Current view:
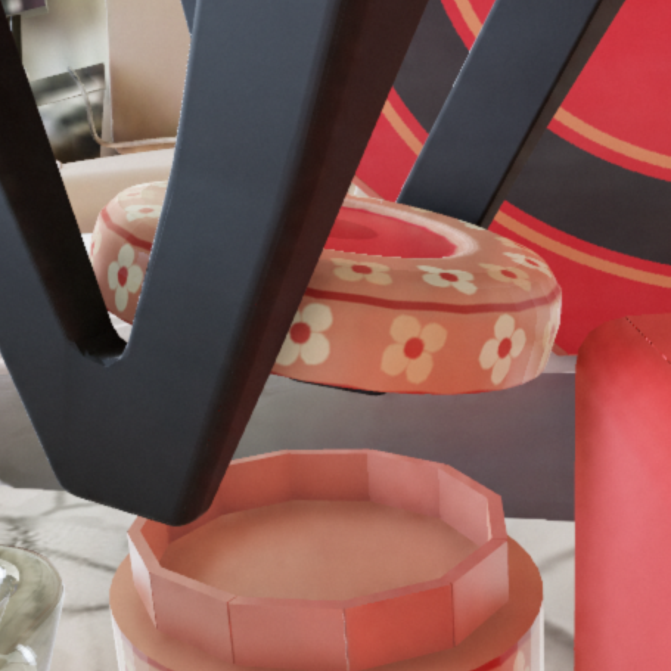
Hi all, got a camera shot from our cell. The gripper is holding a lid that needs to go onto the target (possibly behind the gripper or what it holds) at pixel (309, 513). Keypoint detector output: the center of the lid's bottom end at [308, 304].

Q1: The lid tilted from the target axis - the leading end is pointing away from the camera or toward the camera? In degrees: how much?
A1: away, 3°
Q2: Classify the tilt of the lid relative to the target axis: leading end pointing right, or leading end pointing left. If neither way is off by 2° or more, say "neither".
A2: left
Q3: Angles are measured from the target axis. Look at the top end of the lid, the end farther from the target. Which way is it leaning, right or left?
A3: Right
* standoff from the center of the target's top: 23 mm
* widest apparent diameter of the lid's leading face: 468 px
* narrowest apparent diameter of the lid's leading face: 124 px
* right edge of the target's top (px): [505, 504]
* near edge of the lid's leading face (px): [312, 382]
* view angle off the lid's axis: 75°
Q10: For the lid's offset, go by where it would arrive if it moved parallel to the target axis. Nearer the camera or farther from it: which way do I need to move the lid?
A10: Nearer the camera.
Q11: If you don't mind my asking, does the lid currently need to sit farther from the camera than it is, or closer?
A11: closer
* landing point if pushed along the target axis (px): [324, 509]
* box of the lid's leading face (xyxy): [86, 245, 547, 394]
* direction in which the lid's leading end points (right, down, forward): [-0.12, 0.92, 0.37]
